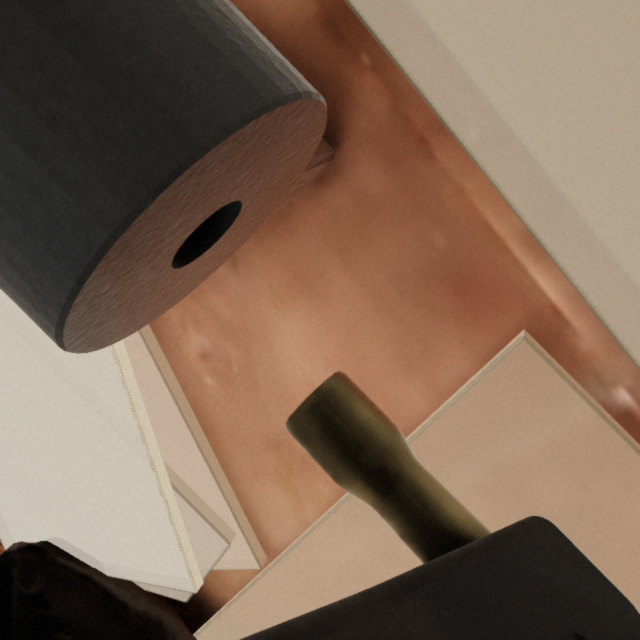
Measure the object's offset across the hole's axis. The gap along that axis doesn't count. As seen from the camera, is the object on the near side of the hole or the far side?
near
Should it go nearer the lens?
No
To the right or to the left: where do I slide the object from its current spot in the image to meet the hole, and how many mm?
To the right, 5.0 mm
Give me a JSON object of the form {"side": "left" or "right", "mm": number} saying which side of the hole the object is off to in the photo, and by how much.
{"side": "left", "mm": 5.0}
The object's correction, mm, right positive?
5.0 mm
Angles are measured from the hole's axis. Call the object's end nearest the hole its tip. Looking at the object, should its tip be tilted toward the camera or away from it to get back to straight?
toward
